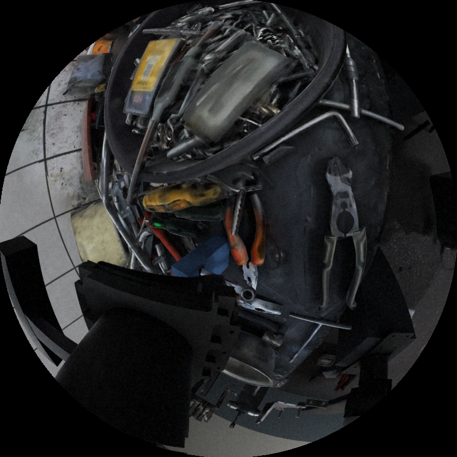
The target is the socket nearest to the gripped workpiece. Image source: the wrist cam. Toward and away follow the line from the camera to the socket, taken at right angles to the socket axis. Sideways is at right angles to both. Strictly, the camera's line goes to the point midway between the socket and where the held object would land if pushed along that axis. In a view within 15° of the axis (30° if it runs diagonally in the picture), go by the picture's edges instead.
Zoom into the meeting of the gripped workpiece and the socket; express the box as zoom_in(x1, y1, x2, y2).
zoom_in(150, 210, 250, 310)
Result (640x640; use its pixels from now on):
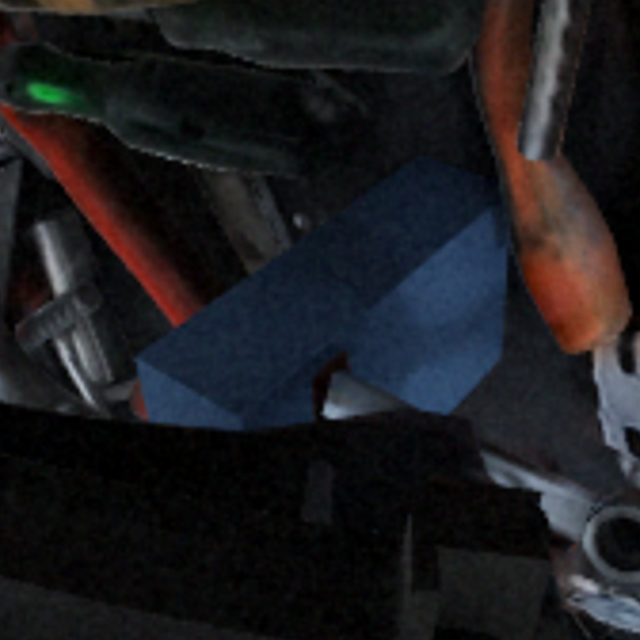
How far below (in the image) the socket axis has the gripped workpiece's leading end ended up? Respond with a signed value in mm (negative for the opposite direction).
-0.9
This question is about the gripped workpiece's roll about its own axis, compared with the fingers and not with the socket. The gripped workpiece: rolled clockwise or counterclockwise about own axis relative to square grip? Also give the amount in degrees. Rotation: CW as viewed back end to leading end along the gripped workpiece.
Can't tell exactly from this view: probably between 29.0° clockwise and 7.0° counterclockwise. I'd look again from closer, or from another side.
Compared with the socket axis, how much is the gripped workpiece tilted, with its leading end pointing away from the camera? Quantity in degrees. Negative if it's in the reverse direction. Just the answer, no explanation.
-5.1
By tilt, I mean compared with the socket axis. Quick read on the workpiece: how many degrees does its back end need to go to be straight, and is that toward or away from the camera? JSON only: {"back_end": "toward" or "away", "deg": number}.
{"back_end": "toward", "deg": 5.1}
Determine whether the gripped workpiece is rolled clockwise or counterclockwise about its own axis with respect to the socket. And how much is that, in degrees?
Hard to tell from this view: probably between 51.0° clockwise and 15.0° clockwise. I'd look again from closer, or from another side.
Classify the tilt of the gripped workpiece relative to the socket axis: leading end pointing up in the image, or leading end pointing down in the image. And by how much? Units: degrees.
1.3° up
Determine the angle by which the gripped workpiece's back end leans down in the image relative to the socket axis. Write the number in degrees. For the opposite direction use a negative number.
1.3
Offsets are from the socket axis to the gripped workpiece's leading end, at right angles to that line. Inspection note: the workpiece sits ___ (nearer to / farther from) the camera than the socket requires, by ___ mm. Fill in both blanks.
Nearer to, 4.6 mm
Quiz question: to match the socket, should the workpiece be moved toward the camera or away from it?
Away from it
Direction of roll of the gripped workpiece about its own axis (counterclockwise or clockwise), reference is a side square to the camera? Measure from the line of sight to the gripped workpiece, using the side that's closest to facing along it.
Counterclockwise
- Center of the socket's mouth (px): x=331, y=396
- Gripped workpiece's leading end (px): x=332, y=391
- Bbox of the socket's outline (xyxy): [313, 352, 348, 439]
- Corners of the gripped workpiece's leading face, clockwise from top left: x=333, y=372, x=343, y=367, x=332, y=409, x=322, y=415
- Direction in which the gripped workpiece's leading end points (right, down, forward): [-0.88, -0.33, 0.35]
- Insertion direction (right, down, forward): [-0.86, -0.27, 0.42]
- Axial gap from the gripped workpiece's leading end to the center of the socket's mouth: 2.1 mm
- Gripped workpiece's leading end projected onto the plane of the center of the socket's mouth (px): x=323, y=387
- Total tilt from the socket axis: 5.3°
